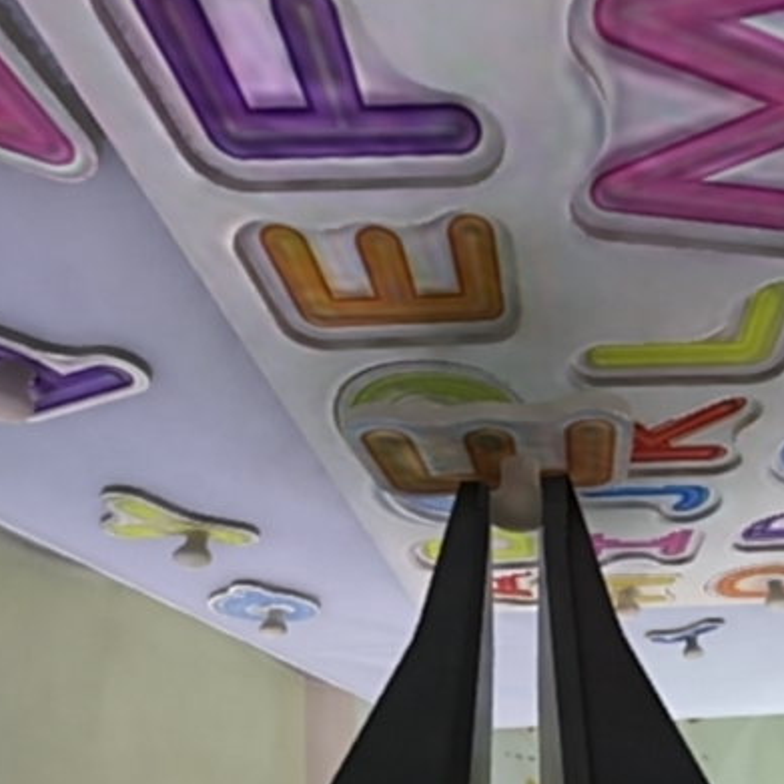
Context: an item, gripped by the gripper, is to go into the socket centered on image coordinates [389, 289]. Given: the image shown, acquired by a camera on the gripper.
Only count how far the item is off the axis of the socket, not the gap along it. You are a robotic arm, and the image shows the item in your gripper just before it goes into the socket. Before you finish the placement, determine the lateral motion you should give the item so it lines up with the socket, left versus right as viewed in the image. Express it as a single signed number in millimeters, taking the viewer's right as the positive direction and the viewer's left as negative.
-20.0 mm
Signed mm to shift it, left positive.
20.0 mm
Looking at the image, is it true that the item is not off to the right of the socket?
No
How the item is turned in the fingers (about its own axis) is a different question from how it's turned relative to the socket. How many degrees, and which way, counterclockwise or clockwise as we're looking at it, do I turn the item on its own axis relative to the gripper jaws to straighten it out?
7 degrees clockwise
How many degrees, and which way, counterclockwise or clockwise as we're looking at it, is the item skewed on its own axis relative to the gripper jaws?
7 degrees counterclockwise
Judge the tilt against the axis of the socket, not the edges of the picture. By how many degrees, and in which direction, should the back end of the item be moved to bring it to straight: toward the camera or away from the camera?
4°, toward the camera
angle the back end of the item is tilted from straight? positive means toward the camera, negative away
-4°
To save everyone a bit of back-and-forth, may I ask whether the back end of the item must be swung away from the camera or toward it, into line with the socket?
Toward
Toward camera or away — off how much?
4.5 mm away from the camera.
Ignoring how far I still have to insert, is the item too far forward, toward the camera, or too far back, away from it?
It's too far back.
